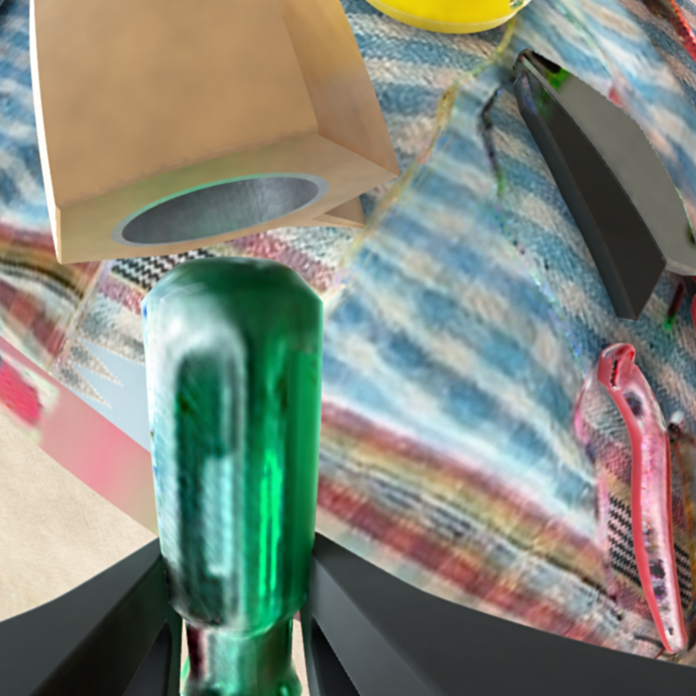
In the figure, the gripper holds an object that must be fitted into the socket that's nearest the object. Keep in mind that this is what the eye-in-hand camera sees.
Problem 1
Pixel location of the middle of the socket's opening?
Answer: (220, 214)
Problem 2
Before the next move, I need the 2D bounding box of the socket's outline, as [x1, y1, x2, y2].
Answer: [121, 177, 318, 243]
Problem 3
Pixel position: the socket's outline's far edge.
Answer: (225, 232)
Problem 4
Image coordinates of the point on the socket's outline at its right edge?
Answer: (317, 193)
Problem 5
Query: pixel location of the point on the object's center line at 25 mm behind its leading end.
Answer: (232, 449)
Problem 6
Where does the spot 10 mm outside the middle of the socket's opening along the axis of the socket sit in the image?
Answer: (237, 284)
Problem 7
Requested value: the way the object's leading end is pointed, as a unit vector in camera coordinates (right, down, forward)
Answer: [0.00, -0.99, -0.12]
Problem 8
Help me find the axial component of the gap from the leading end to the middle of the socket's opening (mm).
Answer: 7.2
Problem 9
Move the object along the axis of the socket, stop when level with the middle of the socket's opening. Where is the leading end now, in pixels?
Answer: (219, 211)
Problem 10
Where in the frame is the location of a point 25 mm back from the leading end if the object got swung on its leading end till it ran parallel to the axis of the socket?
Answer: (274, 444)
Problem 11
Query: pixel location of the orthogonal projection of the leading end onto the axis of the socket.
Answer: (232, 264)
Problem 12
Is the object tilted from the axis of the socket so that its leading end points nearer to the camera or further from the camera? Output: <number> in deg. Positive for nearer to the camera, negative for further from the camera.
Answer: -0.8
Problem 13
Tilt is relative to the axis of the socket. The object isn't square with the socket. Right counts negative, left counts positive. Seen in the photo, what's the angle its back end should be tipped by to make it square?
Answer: -13.3°
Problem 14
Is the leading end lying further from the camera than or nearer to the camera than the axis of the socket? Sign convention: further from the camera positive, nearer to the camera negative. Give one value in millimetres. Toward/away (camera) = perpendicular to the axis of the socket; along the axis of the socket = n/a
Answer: -1.5
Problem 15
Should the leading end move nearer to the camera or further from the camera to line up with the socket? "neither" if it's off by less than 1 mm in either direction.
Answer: Further
